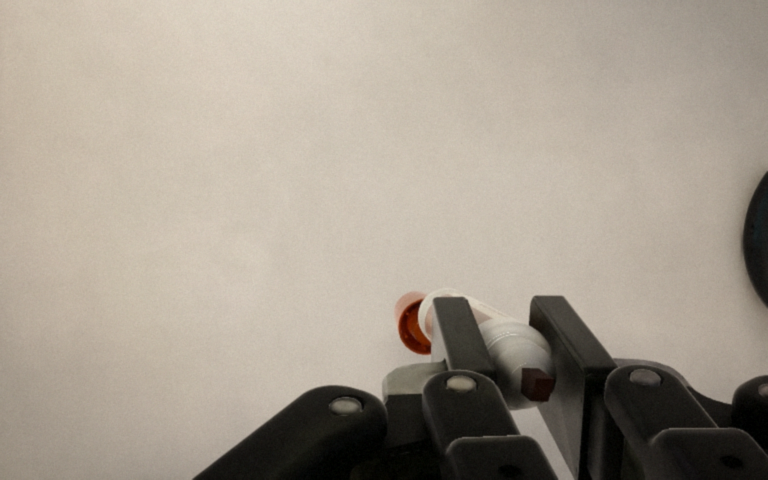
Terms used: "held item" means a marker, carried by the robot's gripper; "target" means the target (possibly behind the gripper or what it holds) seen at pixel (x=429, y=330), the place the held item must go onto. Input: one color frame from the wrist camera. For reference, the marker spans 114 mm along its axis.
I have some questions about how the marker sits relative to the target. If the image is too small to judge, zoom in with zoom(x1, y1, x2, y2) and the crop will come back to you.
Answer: zoom(370, 260, 490, 380)
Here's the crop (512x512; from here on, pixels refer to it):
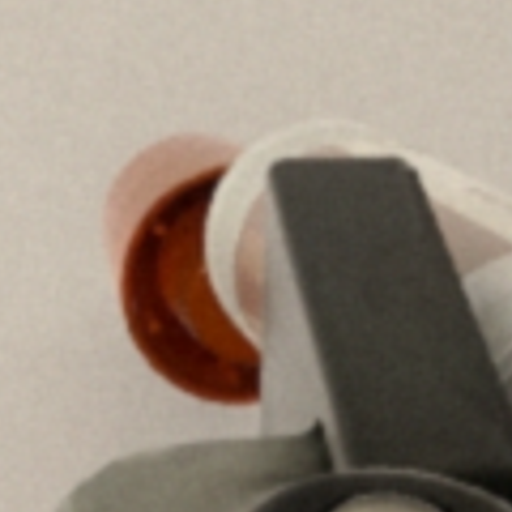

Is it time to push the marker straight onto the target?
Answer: No. Tilt the marker's tail end 3 degrees right and 5 degrees down in the image, pivoting on its leading end. Shift the marker 5 mm left and 5 mm down in the image. Then slide it straight on.
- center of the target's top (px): (255, 300)
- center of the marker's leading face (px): (325, 241)
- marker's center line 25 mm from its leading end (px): (380, 283)
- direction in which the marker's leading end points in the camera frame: [-0.06, -0.01, 1.00]
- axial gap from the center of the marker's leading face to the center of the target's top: 2 mm
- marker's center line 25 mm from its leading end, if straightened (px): (401, 318)
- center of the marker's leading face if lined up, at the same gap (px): (260, 306)
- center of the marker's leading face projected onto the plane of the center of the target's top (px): (320, 235)
